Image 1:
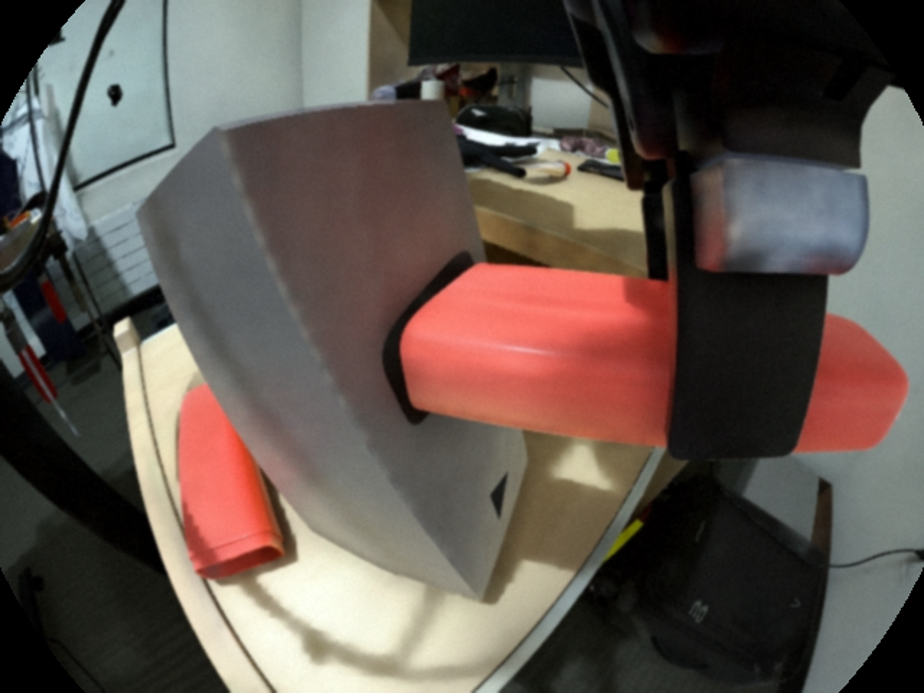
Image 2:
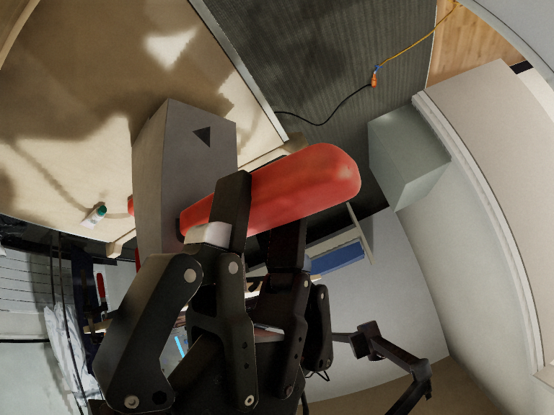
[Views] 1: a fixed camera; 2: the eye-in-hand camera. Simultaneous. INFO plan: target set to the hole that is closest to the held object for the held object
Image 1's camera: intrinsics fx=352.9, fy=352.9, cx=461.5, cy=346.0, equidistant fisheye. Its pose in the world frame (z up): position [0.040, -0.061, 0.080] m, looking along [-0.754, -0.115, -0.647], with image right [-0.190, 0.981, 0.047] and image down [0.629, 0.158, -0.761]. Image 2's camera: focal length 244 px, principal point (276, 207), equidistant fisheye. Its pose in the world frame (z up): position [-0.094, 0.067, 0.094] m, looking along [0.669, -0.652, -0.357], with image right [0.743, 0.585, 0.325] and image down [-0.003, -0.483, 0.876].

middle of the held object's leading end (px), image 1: (453, 324)
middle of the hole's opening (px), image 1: (445, 325)
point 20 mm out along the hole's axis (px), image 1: (534, 323)
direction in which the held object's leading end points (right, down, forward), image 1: [-0.93, -0.12, 0.36]
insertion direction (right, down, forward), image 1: [-0.91, -0.01, 0.42]
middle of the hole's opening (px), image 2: (205, 228)
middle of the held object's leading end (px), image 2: (207, 228)
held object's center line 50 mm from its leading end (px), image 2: (258, 205)
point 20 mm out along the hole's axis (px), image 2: (223, 224)
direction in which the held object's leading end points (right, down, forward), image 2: [-0.75, 0.30, 0.58]
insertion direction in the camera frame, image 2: [-0.76, 0.19, 0.62]
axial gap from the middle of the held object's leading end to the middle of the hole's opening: 2 mm
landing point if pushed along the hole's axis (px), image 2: (205, 228)
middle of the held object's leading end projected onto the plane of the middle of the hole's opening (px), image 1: (445, 324)
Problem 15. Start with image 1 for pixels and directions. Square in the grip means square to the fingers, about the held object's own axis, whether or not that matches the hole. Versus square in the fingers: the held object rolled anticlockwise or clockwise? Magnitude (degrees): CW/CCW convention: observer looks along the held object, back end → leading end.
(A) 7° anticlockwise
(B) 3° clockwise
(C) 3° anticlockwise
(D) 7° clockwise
A
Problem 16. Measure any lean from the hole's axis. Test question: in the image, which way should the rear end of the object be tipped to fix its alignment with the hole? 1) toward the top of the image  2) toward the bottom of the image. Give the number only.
1
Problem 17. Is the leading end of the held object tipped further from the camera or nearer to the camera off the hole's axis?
nearer
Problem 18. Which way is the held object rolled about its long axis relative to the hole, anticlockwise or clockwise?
clockwise
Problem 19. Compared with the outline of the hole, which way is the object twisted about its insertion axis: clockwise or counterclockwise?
It's twisted clockwise.
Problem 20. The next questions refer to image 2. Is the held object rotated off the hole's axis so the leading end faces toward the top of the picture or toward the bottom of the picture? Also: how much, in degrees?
down, 7°
